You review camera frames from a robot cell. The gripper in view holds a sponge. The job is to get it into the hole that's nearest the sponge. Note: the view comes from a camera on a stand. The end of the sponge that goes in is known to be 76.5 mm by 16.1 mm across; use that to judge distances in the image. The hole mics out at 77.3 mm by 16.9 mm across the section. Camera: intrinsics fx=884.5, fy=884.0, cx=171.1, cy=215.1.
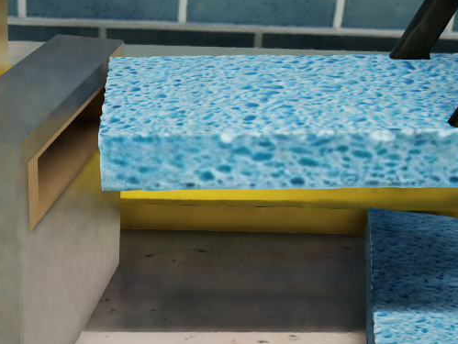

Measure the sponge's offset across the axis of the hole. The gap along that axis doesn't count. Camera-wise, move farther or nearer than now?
Farther
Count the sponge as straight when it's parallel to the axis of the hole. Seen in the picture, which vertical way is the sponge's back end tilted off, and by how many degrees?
Up, 7°
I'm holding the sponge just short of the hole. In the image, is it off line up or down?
up
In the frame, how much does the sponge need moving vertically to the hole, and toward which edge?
7.7 mm, toward the bottom edge
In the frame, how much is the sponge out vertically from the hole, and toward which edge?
7.7 mm, toward the top edge
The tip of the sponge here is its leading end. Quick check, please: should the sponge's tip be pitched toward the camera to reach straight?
No
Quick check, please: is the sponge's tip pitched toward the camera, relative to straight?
Yes
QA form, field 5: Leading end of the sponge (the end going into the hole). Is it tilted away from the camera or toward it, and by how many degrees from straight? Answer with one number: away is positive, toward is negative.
-12°
